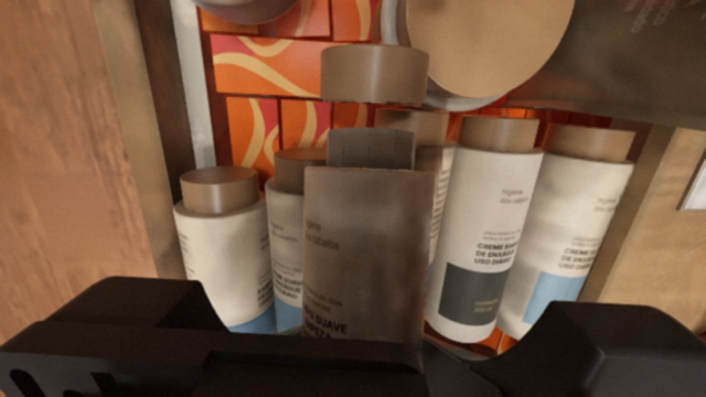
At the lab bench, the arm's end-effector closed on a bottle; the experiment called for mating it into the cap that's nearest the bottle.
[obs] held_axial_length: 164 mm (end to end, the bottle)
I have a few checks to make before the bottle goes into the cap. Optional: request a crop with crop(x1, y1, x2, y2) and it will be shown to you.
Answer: crop(170, 20, 530, 380)
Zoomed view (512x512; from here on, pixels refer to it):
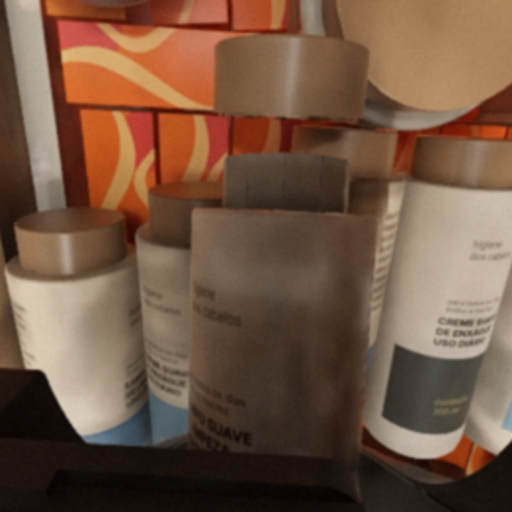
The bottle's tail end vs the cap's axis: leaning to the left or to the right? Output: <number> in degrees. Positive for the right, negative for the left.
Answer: +1
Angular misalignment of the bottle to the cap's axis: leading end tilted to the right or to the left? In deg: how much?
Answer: Left, 1°
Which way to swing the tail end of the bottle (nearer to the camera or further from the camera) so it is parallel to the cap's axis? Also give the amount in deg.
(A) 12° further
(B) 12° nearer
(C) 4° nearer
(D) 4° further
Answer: A
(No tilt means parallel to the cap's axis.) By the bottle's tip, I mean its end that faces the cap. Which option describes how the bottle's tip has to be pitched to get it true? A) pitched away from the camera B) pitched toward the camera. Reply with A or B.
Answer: B
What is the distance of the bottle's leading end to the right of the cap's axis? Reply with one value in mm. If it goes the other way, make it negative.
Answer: +0.6
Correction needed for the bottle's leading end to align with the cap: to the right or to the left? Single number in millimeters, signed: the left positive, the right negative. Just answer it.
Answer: +0.6
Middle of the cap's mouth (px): [287, 118]
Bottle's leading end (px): [286, 161]
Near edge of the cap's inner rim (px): [287, 117]
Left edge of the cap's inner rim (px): [221, 115]
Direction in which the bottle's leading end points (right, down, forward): [0.04, -0.99, -0.12]
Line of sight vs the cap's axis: 90°
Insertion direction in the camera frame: [0.04, -0.94, -0.33]
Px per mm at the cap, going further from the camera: 0.0
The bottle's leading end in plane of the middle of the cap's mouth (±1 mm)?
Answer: No
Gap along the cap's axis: 13.0 mm
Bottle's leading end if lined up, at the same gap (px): [284, 160]
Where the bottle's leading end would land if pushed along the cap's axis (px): [289, 118]
